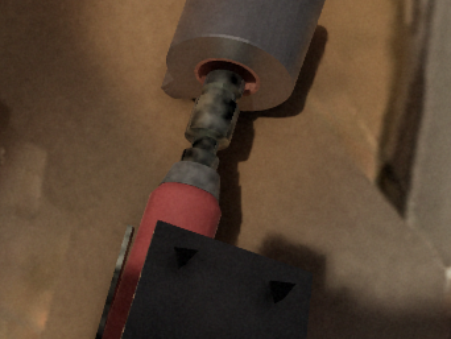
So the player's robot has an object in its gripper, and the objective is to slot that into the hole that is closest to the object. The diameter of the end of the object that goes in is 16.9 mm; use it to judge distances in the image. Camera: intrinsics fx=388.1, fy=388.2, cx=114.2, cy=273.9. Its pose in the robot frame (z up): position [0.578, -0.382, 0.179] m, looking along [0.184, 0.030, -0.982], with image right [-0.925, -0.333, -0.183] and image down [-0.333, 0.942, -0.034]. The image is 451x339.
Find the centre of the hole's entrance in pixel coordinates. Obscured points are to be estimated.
(226, 78)
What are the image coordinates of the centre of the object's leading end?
(225, 80)
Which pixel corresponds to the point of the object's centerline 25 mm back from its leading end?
(205, 142)
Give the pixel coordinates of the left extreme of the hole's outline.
(198, 70)
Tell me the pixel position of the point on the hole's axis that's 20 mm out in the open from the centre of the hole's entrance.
(208, 128)
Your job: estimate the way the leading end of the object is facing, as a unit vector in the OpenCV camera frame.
[0.32, -0.95, 0.05]
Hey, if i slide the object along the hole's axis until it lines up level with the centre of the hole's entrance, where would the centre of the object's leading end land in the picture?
(227, 75)
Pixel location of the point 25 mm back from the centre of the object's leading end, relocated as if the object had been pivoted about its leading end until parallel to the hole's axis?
(203, 143)
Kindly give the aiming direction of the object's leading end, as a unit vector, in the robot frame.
[0.03, -1.00, -0.08]
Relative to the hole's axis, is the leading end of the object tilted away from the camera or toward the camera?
away
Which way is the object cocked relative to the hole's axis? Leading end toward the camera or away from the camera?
away
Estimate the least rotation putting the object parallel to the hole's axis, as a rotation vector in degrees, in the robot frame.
[-4, 0, -2]
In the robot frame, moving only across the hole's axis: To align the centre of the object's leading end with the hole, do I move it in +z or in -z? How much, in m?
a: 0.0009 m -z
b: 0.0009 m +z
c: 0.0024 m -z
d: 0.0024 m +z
c
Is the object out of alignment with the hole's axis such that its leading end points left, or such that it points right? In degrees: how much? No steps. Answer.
left, 1.5 degrees
